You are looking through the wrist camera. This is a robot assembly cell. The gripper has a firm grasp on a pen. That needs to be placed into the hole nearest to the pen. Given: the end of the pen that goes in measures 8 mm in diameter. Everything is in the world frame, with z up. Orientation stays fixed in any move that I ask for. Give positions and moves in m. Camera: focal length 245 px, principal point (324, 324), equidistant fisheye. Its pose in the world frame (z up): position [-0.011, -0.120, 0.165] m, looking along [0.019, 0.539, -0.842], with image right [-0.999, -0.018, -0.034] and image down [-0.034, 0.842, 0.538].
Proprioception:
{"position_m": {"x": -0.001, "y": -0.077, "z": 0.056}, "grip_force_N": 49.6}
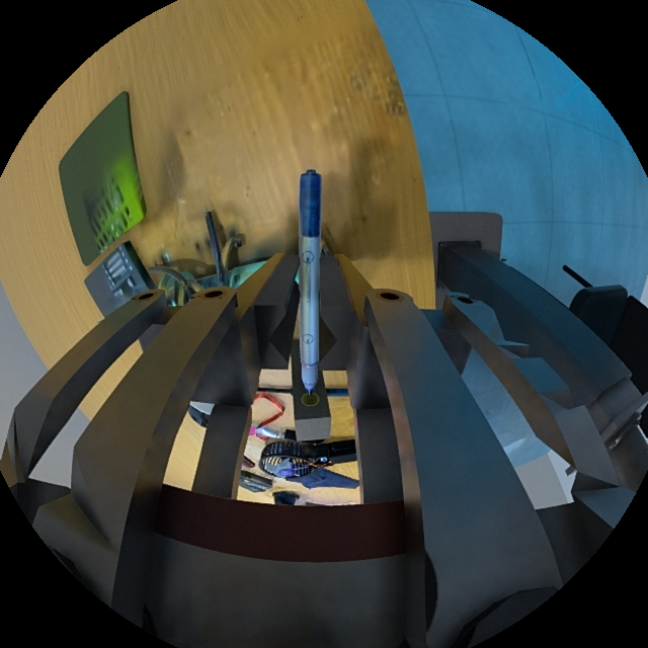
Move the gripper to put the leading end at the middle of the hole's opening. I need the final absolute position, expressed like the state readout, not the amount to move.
{"x": -0.001, "y": -0.075, "z": 0.056}

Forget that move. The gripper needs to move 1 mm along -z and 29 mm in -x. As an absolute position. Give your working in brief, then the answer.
Now at {"x": -0.001, "y": -0.077, "z": 0.056}
Move by {"x": -0.029, "y": 0.000, "z": -0.001}
x: -0.001 - 0.029 = -0.030
y: -0.077 + 0.000 = -0.077
z: 0.056 - 0.001 = 0.055
Answer: {"x": -0.030, "y": -0.077, "z": 0.055}
